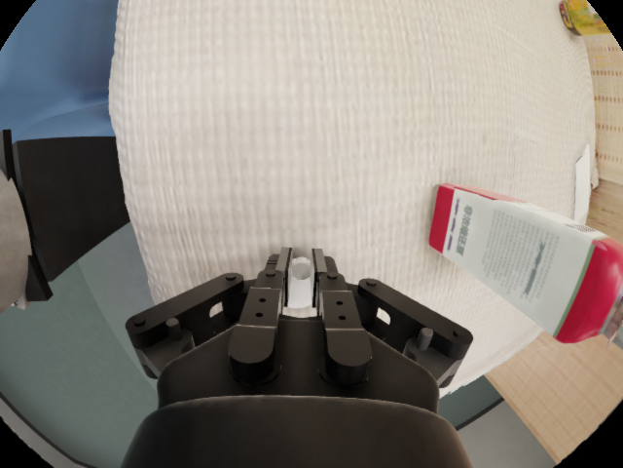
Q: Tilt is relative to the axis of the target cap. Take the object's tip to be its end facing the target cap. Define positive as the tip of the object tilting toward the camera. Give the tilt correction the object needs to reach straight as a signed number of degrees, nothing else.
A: 12.4

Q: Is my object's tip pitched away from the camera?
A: Yes.

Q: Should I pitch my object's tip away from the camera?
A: No.

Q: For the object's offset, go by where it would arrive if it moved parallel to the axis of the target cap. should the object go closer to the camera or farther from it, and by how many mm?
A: farther from the camera, 19 mm

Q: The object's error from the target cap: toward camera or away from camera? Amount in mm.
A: Toward camera, 19 mm.

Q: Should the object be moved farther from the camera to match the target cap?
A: Yes

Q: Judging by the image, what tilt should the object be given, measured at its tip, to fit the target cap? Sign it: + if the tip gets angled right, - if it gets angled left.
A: -7.1°

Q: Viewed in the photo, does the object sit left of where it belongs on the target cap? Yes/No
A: No

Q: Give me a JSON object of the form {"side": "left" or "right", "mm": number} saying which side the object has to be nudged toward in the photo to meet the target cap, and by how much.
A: {"side": "left", "mm": 6}
